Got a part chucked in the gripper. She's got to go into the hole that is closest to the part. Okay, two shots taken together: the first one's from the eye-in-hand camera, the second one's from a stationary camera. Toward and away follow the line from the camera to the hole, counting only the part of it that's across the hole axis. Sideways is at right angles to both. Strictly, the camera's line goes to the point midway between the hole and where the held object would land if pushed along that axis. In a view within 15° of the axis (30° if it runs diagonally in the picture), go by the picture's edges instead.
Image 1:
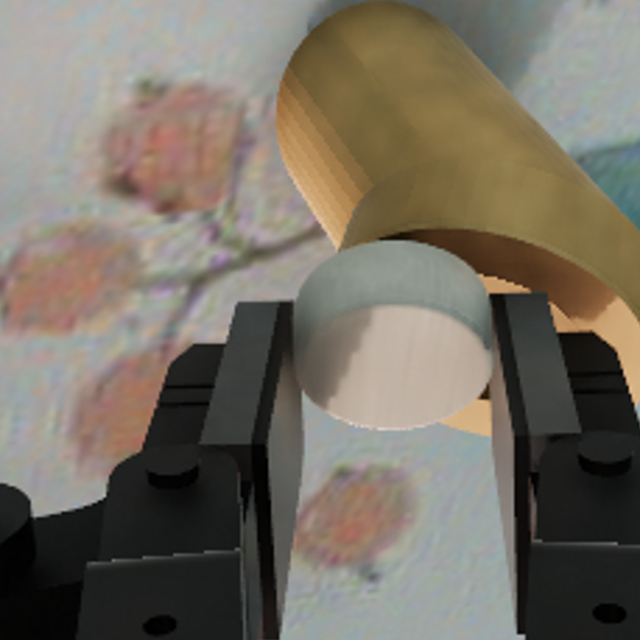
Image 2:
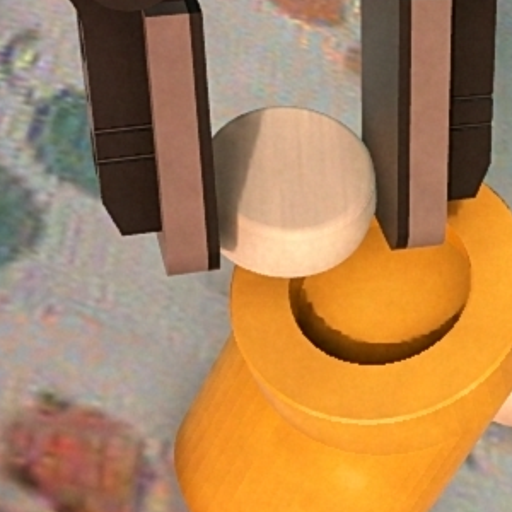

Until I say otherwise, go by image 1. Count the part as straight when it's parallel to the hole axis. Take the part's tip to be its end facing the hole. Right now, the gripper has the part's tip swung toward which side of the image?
Left

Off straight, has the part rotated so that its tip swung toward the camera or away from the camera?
Away from the camera

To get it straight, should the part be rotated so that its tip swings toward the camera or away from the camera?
Toward the camera

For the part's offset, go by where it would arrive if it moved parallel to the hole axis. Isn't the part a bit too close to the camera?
Yes

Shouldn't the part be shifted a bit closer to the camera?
No

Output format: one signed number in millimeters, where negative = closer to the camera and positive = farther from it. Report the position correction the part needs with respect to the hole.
9

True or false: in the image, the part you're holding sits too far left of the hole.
True

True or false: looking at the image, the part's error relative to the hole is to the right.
False
